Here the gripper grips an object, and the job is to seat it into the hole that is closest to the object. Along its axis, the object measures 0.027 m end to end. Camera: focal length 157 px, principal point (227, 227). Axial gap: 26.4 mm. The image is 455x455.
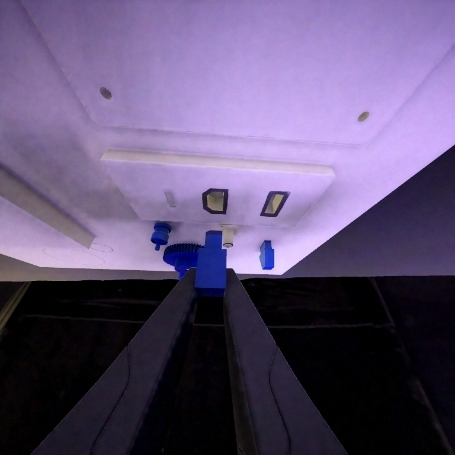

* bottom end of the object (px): (213, 238)
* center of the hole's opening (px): (215, 202)
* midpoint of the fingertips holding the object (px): (214, 271)
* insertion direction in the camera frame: [0.01, -0.85, 0.53]
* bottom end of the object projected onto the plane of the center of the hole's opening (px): (216, 200)

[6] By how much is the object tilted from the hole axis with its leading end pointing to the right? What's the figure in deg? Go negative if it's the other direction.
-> 0

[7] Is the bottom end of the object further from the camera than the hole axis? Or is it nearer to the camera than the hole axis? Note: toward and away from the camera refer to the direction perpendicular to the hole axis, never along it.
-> nearer

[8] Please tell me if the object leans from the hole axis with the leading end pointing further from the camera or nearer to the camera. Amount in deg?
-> 0 deg
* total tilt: 0 deg
